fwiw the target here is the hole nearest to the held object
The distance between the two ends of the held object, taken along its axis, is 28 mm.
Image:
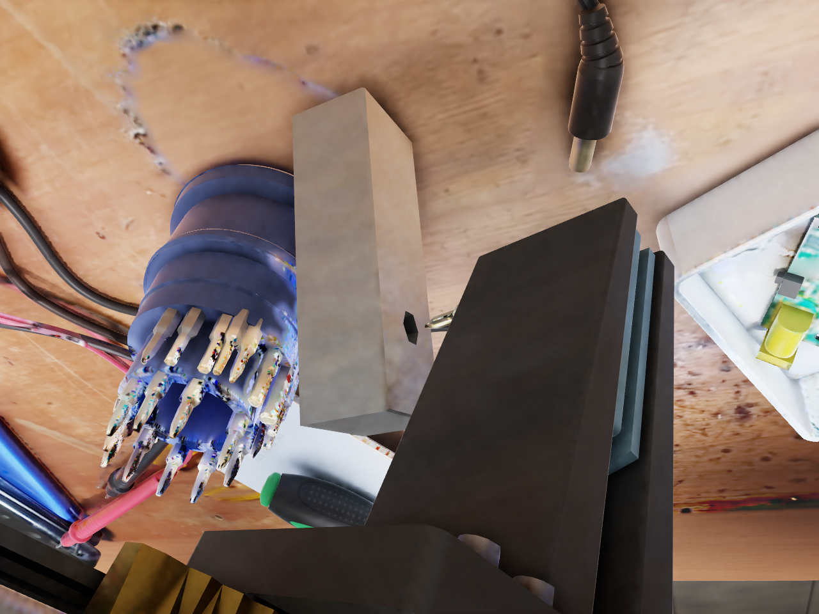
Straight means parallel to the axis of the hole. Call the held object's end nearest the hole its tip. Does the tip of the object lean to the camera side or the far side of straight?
It leans to the far side, by 19.6°.
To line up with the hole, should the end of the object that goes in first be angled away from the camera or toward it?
toward
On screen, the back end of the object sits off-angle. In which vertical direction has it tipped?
Up
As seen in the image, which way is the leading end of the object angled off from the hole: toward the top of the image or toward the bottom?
bottom
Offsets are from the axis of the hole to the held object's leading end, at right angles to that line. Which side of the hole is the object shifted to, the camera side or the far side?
The far side, 1.0 mm.
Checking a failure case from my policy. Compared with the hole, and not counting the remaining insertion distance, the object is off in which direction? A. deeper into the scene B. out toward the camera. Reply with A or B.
A
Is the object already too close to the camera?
No
